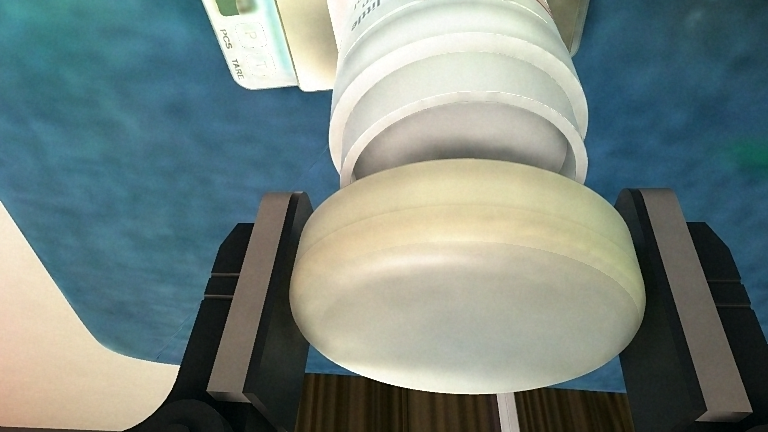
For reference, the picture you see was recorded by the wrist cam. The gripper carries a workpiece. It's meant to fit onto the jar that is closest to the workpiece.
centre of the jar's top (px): (461, 188)
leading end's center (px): (458, 267)
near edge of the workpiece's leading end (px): (443, 156)
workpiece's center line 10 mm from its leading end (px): (459, 320)
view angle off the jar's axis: 49.6 degrees
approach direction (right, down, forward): [0.00, -0.79, 0.62]
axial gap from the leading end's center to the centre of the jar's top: 13.6 mm
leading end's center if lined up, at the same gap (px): (469, 251)
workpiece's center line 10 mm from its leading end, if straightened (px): (464, 319)
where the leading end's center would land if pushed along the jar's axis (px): (452, 206)
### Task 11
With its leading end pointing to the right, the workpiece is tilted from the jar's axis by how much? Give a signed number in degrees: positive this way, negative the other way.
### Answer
4.6
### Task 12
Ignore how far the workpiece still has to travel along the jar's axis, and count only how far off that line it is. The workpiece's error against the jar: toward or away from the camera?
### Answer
Away
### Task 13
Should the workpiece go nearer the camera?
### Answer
Yes
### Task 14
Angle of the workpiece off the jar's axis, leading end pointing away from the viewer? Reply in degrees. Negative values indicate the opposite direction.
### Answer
-0.1
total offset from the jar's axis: 5.1 mm
